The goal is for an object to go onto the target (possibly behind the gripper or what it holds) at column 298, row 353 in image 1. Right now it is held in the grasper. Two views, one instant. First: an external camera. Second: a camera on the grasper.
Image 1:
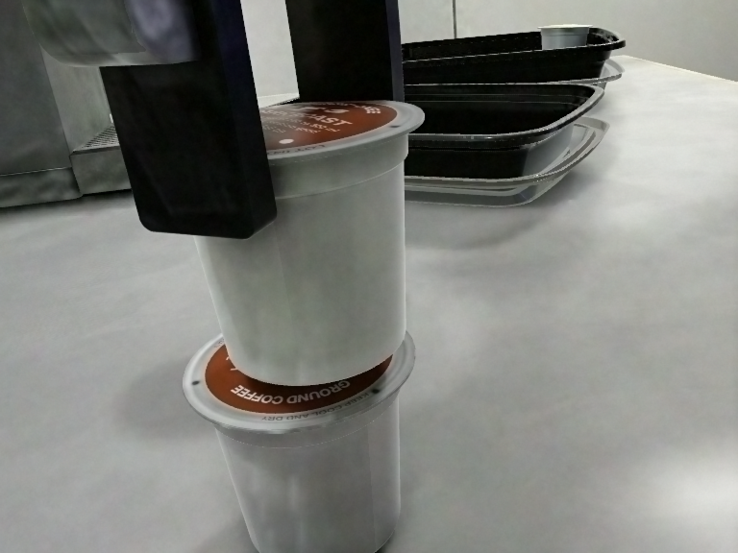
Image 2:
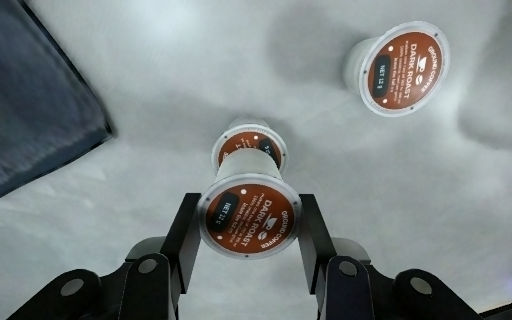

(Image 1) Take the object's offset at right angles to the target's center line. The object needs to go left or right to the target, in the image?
Left
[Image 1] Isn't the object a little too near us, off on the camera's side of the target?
Yes
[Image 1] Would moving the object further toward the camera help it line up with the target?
No
